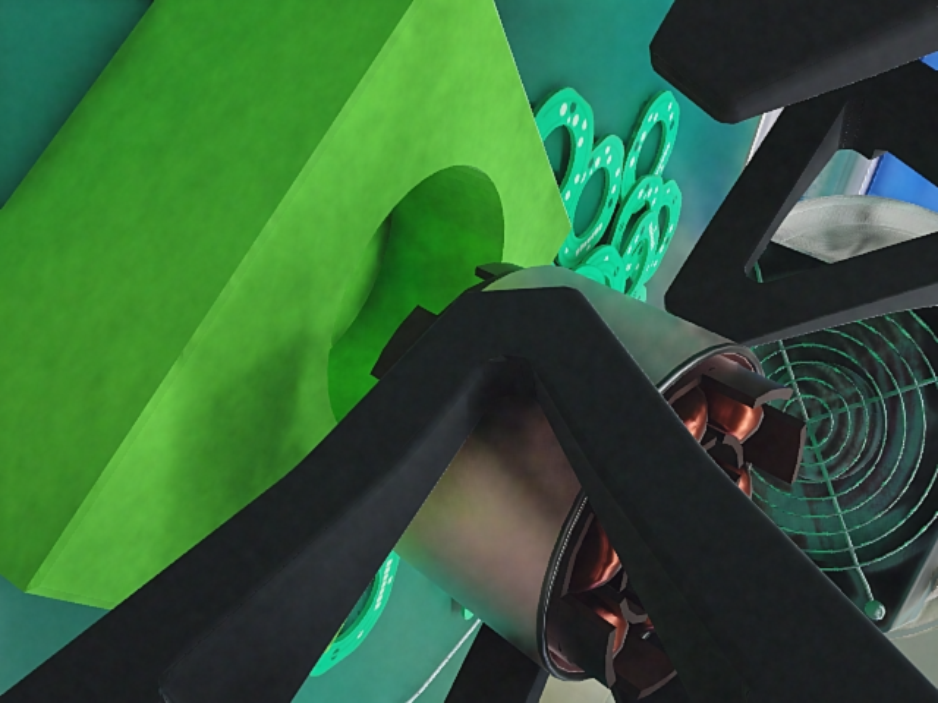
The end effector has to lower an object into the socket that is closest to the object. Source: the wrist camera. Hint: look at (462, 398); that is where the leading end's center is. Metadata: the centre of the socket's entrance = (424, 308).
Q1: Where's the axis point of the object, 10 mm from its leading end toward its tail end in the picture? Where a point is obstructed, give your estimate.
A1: (514, 429)
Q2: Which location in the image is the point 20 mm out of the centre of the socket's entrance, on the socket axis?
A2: (532, 356)
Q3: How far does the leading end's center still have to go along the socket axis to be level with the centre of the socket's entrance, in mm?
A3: 17 mm
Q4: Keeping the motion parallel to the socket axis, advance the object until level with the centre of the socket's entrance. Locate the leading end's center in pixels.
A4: (367, 351)
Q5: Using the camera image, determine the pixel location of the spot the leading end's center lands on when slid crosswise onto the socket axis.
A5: (515, 349)
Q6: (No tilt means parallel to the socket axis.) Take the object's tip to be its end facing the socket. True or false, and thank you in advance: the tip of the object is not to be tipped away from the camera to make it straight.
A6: True
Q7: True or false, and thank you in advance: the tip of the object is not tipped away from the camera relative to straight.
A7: False
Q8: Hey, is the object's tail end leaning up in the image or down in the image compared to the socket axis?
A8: Down
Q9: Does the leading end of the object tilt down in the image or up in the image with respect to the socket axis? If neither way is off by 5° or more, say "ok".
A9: ok
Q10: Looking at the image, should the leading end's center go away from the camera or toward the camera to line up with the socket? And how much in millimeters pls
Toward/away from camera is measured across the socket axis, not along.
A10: 11 mm away
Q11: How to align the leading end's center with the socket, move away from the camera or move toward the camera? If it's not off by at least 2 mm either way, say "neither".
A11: Away
